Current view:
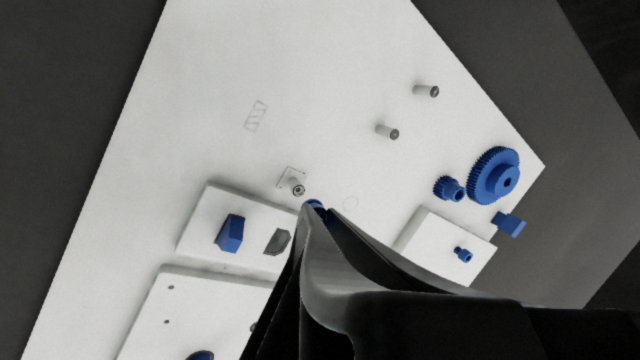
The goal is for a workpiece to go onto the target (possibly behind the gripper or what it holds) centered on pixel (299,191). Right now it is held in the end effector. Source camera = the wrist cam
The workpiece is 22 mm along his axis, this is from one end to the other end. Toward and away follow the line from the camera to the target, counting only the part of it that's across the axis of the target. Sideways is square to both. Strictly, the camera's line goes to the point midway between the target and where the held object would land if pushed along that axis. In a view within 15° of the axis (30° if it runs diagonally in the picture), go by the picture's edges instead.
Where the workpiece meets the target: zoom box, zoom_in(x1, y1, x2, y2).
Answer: zoom_in(260, 160, 360, 260)
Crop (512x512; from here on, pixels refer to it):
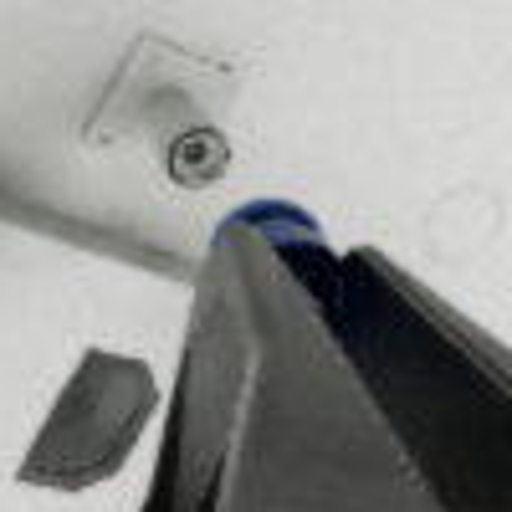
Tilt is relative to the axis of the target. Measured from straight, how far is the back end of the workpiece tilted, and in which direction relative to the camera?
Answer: 12.8°, toward the camera
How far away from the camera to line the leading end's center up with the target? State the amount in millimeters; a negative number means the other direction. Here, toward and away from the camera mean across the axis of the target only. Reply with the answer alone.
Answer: -6.6
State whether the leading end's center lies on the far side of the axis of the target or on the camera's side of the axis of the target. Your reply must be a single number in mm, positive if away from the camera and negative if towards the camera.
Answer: 6.6
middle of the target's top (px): (200, 159)
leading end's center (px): (265, 253)
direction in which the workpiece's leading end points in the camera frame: [-0.25, -0.22, 0.94]
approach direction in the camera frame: [-0.37, -0.38, 0.85]
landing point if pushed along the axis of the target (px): (224, 195)
